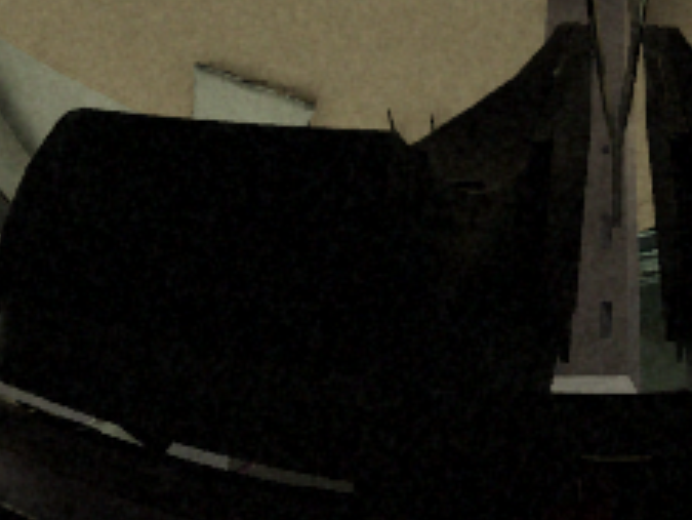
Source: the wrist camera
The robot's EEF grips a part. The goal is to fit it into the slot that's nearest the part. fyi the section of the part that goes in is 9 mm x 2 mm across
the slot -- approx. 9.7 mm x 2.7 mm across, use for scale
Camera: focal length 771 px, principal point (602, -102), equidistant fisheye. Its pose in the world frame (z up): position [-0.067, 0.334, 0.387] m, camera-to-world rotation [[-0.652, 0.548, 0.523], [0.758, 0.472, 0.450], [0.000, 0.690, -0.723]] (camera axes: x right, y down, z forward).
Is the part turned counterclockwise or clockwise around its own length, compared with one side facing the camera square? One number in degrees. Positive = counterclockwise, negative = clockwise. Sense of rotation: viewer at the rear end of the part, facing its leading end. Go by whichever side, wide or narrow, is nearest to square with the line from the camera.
1
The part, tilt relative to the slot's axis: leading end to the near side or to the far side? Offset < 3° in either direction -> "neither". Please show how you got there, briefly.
Leading end at (616, 221)
50 mm back along its center line: (615, 81)
If it were straight, that would be at (586, 119)
The difference has a component of 30.9 px to the far side
At about 4.5 px/mm, that's 30.9 / 4.5 = 6.9 mm
Its rear end leans asin(6.9 / 50) = 8° that way, so its leading end points to the near side
So: near side
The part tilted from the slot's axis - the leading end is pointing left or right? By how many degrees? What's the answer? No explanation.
9° left
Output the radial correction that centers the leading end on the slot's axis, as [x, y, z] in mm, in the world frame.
[2.7, -2.4, -1.6]
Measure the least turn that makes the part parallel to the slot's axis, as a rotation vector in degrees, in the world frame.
[-7, 7, 6]
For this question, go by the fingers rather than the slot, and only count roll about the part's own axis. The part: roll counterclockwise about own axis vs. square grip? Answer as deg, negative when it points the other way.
1
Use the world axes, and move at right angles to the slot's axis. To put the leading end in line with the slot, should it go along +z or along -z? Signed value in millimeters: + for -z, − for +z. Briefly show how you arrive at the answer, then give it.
Move right ≈ -3.0 mm, along [-0.71, 0.65, -0.27]
Move to the far side ≈ 2.5 mm, along [0.20, -0.18, -0.96]
z: -3.0 × -0.27 + 2.5 × -0.96 = -1.6 mm
So: 1.6
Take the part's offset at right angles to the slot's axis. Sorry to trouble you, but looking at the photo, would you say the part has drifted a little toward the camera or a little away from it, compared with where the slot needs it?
toward
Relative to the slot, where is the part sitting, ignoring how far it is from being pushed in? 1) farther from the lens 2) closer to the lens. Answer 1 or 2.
2
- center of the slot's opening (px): (606, 231)
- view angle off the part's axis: 32°
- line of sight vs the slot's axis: 23°
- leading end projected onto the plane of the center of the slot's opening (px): (620, 236)
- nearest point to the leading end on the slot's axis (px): (601, 216)
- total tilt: 12°
